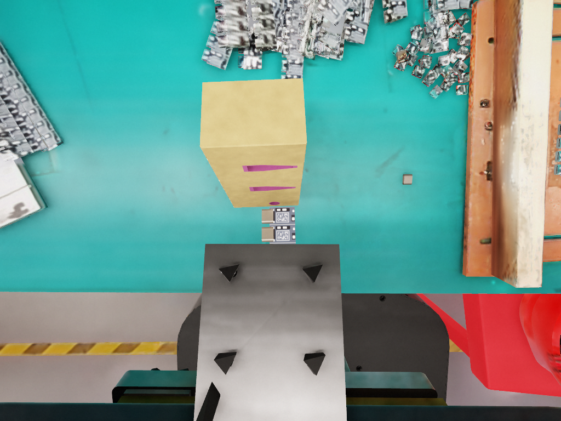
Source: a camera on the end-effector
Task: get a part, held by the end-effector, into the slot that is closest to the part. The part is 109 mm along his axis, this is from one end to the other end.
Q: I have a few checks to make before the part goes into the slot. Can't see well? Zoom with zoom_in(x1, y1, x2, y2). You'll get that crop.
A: zoom_in(230, 160, 330, 260)
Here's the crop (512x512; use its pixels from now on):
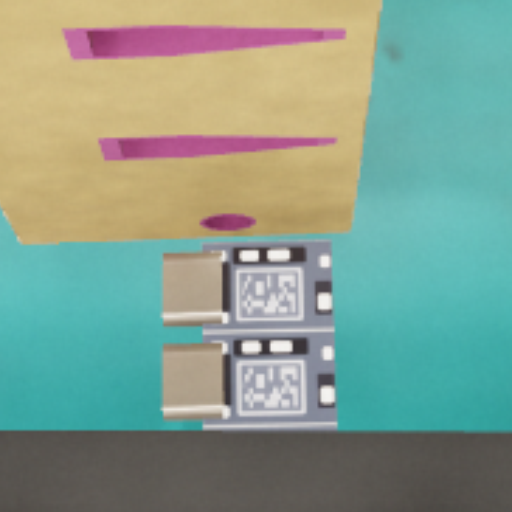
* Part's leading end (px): [247, 242]
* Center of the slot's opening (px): [218, 145]
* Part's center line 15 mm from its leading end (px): [250, 368]
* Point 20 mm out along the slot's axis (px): [223, 310]
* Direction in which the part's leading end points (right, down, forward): [-0.03, -0.96, 0.28]
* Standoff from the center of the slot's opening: 11.5 mm
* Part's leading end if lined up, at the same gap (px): [221, 238]
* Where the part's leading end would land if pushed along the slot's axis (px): [244, 149]
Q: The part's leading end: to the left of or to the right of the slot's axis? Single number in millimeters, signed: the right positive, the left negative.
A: 3.0
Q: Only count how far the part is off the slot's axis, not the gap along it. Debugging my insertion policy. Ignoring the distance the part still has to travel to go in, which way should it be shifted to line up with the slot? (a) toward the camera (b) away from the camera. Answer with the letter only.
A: a
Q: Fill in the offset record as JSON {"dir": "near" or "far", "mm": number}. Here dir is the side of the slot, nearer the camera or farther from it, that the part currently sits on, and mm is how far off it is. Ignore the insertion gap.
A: {"dir": "far", "mm": 1.7}
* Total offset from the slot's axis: 3.4 mm
